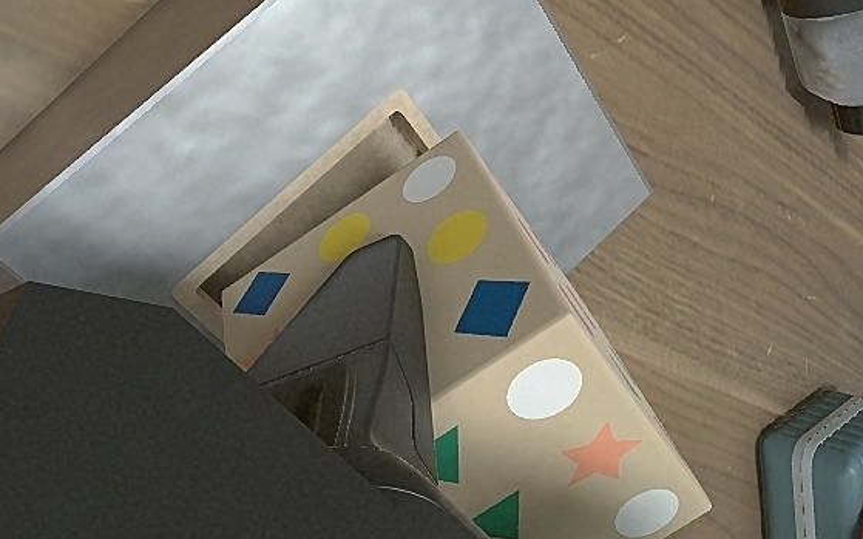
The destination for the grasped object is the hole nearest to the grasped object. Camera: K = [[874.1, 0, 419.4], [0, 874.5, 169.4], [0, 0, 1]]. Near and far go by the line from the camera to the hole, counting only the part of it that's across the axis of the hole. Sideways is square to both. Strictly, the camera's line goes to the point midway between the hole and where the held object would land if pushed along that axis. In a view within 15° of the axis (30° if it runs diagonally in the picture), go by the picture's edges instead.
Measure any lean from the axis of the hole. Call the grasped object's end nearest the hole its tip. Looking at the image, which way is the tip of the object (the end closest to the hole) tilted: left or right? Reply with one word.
right

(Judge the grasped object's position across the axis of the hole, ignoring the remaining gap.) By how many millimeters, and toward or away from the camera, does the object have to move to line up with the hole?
4.3 mm away from the camera.

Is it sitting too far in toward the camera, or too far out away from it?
Too far in toward the camera

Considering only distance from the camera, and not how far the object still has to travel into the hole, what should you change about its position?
Move it farther from the camera

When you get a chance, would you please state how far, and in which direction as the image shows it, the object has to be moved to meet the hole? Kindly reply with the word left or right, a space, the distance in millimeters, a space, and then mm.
left 4.1 mm

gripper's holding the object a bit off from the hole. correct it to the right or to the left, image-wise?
to the left
